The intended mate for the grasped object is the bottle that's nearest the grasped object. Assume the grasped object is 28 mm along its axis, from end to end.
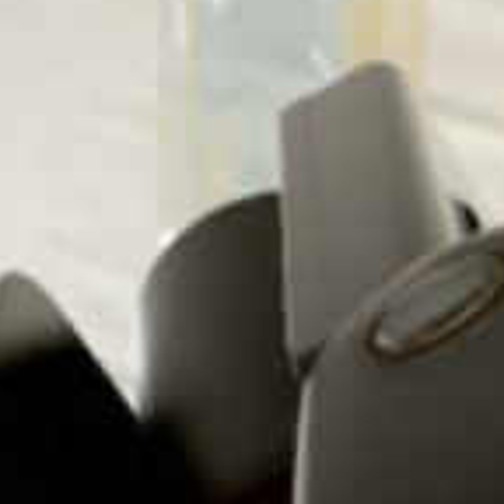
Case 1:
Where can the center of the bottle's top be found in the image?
[303, 227]
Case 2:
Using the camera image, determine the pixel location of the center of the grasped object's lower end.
[292, 331]
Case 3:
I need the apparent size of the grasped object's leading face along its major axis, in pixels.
318
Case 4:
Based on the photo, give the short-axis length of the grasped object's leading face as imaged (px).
271
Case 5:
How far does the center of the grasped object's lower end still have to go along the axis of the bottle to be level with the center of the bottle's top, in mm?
19.5 mm
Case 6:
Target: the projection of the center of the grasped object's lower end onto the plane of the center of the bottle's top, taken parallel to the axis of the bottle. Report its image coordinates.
[273, 187]
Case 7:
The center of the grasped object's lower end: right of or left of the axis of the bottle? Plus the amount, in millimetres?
1.7 mm left
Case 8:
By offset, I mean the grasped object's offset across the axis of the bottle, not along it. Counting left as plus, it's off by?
1.7 mm
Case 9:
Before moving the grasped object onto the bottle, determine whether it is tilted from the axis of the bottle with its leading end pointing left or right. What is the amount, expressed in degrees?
2° left
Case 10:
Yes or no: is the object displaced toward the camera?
Yes
